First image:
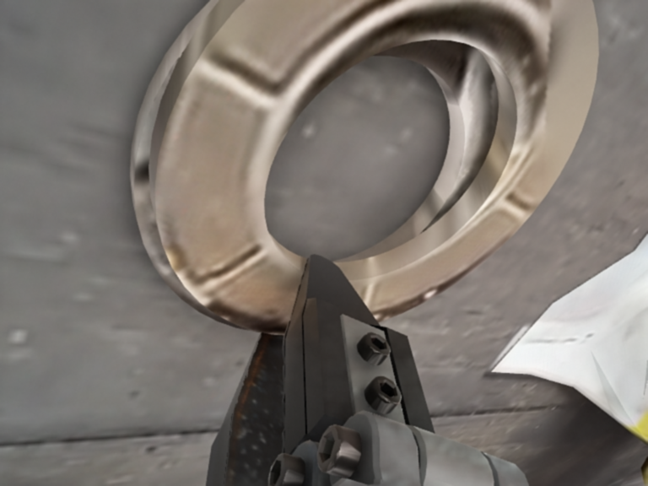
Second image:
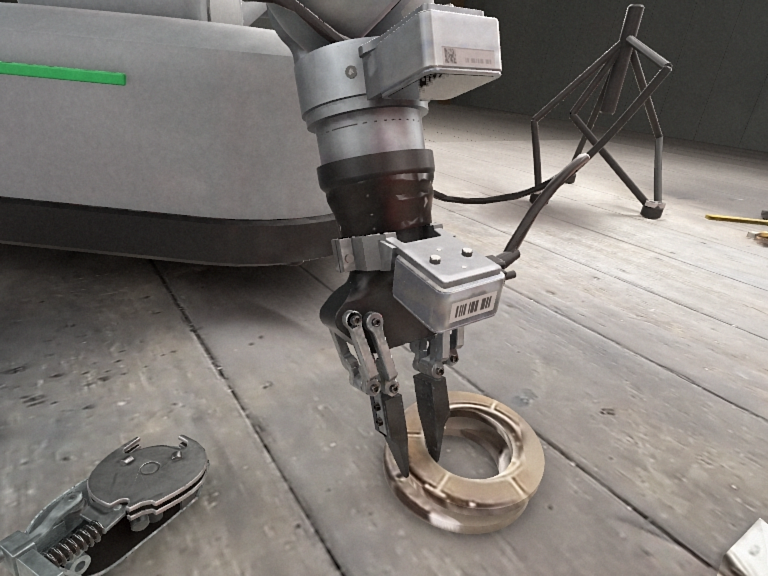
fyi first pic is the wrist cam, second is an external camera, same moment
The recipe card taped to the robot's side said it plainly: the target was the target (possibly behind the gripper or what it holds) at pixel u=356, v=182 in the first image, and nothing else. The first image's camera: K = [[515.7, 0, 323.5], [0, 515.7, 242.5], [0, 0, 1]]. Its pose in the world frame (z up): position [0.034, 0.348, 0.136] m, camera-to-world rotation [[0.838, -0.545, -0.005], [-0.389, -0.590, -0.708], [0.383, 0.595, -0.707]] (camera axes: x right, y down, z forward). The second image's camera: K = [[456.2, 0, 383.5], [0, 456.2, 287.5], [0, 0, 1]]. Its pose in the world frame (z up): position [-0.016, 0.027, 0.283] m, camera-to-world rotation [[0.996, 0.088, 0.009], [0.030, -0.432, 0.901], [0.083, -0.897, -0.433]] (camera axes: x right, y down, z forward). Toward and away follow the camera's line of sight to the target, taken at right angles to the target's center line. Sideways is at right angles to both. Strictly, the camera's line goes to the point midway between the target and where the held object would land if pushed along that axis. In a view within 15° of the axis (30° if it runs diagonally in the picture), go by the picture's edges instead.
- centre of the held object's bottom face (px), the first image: (383, 162)
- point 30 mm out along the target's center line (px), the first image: (419, 258)
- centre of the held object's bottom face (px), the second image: (466, 448)
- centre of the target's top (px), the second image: (456, 459)
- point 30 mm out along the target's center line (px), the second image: (463, 426)
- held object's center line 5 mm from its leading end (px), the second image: (467, 443)
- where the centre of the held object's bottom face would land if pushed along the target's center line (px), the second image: (465, 454)
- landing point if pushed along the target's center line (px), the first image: (372, 151)

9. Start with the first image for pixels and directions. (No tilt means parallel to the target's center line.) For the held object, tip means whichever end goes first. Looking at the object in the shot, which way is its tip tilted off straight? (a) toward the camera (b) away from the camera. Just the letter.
a

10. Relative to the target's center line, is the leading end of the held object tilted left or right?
right

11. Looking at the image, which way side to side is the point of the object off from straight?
Right

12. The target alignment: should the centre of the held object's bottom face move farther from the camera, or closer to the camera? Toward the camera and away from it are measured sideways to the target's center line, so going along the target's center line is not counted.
farther

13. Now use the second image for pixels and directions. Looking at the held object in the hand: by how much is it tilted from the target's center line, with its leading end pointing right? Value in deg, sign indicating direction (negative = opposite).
0.5

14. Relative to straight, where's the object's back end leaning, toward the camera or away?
It's leaning toward the camera.

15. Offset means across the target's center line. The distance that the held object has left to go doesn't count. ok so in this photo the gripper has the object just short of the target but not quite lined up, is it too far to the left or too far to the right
too far to the right
